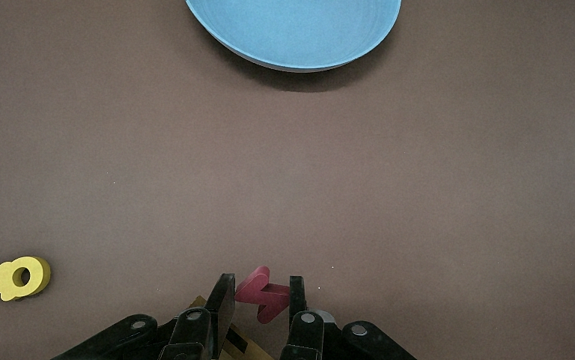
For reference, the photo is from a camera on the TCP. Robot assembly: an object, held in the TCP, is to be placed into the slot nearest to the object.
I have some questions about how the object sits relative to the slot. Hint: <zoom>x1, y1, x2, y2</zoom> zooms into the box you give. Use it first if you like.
<zoom>160, 210, 310, 360</zoom>
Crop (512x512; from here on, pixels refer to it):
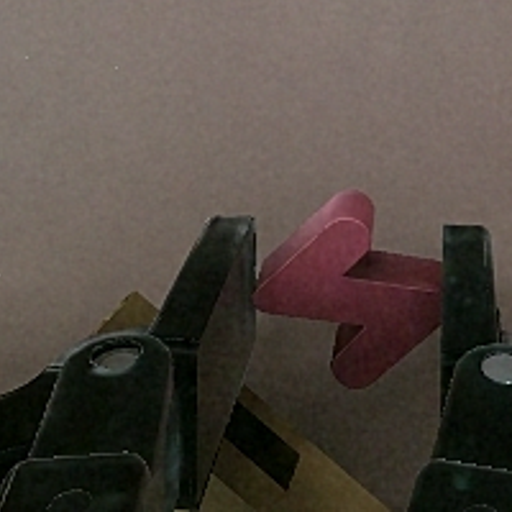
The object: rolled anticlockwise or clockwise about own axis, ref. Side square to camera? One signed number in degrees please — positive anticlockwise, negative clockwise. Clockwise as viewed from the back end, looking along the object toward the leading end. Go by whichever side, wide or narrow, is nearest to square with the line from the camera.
23
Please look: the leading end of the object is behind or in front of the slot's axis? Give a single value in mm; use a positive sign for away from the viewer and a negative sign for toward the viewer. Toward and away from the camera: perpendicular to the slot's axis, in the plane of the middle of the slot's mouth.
7.6
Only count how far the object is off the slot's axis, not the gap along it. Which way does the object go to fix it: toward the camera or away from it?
Toward the camera, 7.6 mm.
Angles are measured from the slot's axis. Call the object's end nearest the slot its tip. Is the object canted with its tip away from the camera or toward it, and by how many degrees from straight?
Tip away from the camera, 5°
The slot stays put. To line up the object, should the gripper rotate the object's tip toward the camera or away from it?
Rotate the tip 5° toward the camera.
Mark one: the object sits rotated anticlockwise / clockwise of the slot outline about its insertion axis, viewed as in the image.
anticlockwise
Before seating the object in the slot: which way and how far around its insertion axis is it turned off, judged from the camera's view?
counterclockwise 12°
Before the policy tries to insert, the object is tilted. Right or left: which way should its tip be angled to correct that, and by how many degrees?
Right, 7 degrees
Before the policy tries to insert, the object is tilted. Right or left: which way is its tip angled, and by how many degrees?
Left, 7 degrees
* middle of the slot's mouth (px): [230, 418]
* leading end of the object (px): [303, 333]
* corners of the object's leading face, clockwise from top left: [255, 272], [358, 359], [353, 395], [245, 305]
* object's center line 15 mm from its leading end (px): [369, 273]
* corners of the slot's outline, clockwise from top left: [178, 349], [301, 455], [286, 491], [156, 378]
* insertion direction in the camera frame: [-0.63, 0.77, 0.07]
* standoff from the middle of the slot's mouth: 13.7 mm
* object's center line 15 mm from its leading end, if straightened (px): [363, 261]
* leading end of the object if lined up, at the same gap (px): [287, 350]
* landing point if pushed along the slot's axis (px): [250, 397]
